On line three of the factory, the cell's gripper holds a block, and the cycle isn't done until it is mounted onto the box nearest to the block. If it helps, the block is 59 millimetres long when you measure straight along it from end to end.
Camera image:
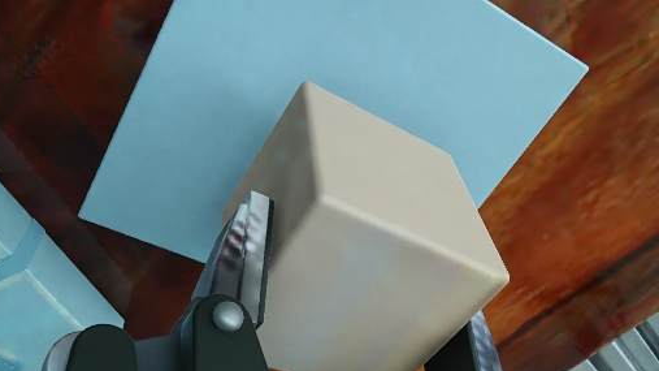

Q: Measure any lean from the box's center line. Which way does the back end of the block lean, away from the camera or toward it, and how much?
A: Away from the camera, 5 degrees.
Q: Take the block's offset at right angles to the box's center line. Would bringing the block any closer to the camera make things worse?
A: Yes
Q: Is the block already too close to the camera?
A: Yes
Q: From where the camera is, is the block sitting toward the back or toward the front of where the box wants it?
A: front
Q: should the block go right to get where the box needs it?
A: yes
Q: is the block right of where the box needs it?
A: no
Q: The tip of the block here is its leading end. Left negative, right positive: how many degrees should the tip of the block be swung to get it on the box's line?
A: -3°
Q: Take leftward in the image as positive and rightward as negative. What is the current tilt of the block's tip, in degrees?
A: -3°
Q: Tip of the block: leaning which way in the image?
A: Right
